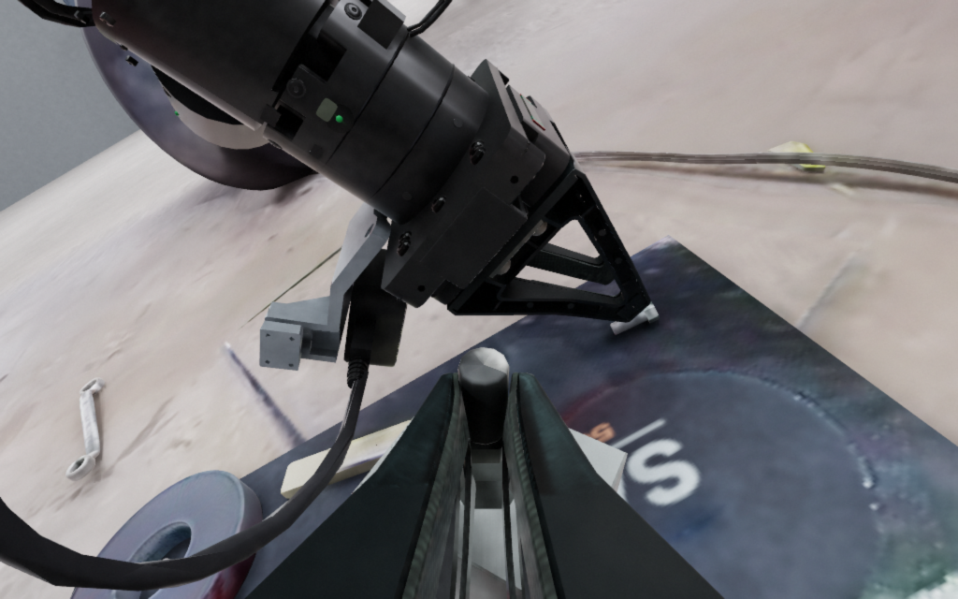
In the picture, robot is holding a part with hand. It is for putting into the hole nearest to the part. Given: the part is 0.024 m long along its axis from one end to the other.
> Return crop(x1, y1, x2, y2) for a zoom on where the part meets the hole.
crop(330, 310, 610, 590)
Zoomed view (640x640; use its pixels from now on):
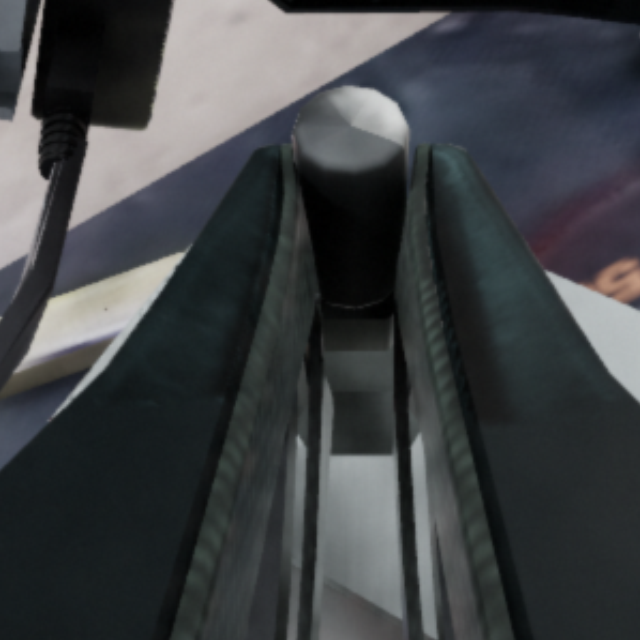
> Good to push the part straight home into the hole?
Yes. It's lined up and straight, so guide it straight in.
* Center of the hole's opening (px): (356,382)
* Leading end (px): (352,306)
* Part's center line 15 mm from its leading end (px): (353,199)
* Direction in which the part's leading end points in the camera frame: [0.00, 0.75, 0.66]
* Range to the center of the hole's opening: 12.6 cm
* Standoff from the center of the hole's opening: 14.9 mm
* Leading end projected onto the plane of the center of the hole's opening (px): (355,396)
